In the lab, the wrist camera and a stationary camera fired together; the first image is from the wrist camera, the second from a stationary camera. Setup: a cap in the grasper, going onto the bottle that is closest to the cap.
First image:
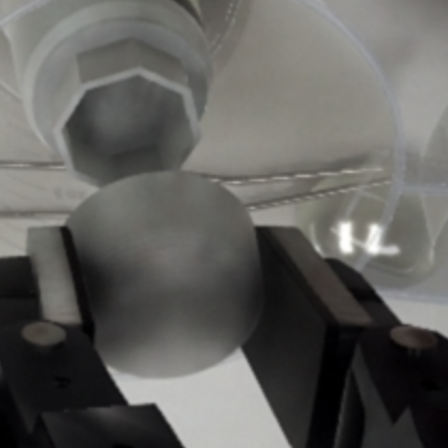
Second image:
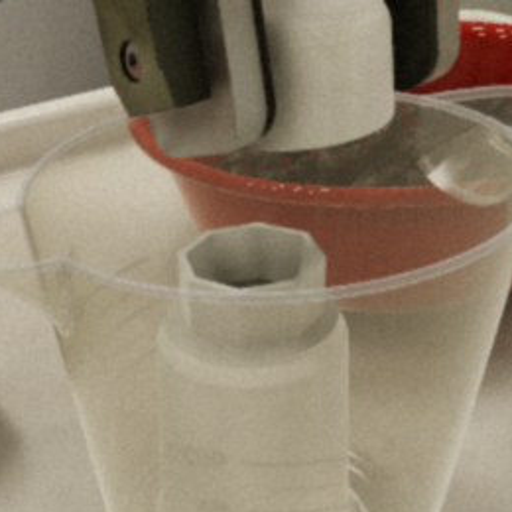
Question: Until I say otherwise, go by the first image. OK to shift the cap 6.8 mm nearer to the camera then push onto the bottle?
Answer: Yes. It's already straight, so go ahead.
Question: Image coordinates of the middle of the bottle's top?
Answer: (127, 133)
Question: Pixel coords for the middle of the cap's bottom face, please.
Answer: (154, 255)
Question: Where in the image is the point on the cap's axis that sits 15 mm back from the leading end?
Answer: (168, 316)
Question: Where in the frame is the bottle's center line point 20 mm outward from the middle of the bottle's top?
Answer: (142, 198)
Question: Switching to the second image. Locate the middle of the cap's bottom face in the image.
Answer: (284, 113)
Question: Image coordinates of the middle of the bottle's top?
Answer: (249, 255)
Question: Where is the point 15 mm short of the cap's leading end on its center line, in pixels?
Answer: (286, 7)
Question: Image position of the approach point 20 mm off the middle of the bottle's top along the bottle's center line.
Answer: (247, 146)
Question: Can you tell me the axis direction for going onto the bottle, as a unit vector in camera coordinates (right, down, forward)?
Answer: [0.11, 0.79, 0.60]
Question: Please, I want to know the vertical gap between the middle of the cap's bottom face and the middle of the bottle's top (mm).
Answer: 26.3 mm
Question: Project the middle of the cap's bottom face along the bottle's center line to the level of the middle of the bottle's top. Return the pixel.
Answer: (282, 264)
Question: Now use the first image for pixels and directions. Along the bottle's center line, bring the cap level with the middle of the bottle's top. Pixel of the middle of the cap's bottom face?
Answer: (133, 165)
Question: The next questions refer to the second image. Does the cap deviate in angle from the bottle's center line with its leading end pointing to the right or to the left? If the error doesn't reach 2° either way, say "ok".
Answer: ok
